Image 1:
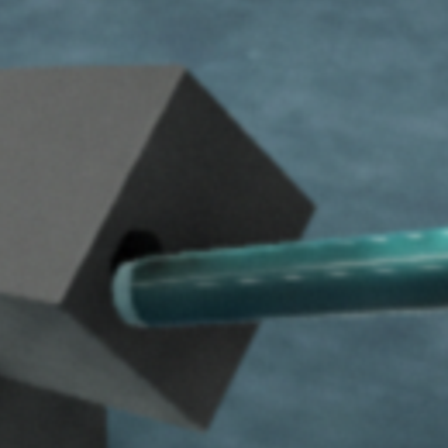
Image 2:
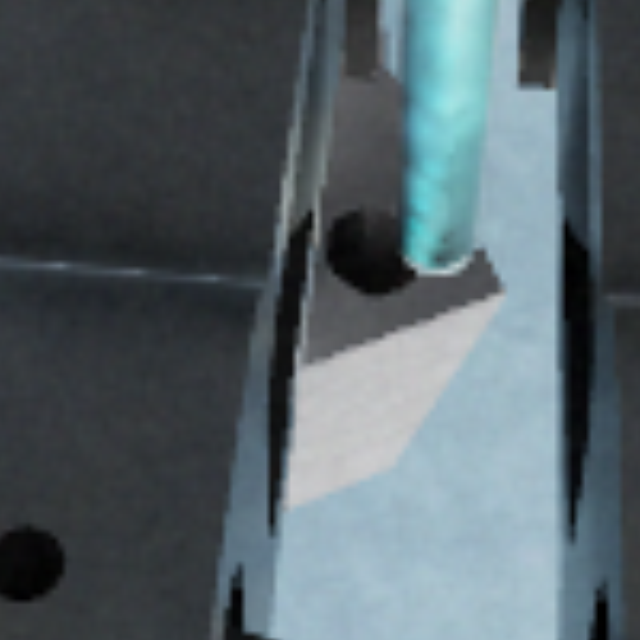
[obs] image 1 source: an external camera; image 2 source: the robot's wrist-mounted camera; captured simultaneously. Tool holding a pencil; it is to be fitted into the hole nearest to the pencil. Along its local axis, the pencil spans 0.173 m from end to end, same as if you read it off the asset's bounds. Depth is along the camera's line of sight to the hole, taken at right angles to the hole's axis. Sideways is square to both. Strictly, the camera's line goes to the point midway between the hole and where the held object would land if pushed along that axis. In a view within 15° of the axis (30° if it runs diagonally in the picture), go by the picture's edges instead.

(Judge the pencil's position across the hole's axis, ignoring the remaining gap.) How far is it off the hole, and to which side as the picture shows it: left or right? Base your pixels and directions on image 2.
4.0 mm to the right
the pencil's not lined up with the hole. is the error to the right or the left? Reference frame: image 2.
to the right
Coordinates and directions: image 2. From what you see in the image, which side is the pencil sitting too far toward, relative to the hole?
The right
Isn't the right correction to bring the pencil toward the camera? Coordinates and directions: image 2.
Yes
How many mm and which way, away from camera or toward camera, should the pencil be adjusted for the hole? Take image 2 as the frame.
2.4 mm toward the camera.
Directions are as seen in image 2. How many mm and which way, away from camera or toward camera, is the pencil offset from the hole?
2.4 mm away from the camera.
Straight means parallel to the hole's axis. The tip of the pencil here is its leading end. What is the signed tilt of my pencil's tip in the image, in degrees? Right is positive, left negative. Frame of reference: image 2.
11°
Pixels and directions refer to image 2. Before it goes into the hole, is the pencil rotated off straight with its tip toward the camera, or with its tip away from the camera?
It's rotated with its tip away from the camera.
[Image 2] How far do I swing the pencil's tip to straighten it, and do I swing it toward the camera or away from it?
11°, toward the camera
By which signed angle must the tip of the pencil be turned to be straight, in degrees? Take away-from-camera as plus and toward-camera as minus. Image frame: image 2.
-11°
